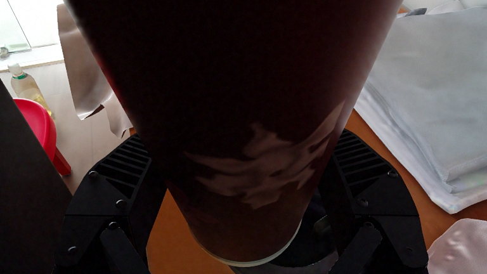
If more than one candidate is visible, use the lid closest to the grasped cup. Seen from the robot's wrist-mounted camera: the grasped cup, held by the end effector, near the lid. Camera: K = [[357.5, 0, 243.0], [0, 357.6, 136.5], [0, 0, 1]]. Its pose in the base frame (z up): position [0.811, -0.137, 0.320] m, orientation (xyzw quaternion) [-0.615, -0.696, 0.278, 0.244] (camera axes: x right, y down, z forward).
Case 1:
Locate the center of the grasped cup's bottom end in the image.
[244, 211]
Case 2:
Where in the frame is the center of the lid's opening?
[288, 210]
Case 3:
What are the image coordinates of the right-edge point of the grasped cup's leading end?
[299, 217]
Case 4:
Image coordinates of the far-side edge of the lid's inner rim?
[289, 165]
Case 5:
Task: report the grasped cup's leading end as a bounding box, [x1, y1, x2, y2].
[189, 165, 299, 267]
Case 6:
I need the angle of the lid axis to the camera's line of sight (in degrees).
32
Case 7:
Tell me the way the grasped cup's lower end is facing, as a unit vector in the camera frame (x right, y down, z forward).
[0.02, 0.58, 0.81]
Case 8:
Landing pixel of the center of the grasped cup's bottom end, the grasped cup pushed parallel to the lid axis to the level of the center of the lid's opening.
[244, 218]
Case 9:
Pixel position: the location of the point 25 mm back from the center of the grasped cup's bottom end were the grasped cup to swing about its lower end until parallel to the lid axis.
[244, 186]
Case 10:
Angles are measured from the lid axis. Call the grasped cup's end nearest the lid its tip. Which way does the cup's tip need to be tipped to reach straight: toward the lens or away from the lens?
Toward the lens, by 8°.
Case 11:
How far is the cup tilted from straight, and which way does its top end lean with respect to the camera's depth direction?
8 degrees, top end toward the camera
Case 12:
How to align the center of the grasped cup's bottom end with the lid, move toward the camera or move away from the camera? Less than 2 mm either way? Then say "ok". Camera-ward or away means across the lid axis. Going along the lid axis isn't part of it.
away
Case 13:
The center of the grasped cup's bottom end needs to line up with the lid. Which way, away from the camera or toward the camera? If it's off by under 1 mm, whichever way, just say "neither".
away
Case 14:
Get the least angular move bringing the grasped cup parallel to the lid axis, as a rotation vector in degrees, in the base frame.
[0, -8, 0]
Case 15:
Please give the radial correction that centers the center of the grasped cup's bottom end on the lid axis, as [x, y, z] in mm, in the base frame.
[-8.5, 25.9, 0.0]
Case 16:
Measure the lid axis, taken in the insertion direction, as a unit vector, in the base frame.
[0.00, 0.00, -1.00]
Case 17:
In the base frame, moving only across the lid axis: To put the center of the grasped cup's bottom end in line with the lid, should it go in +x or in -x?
-x
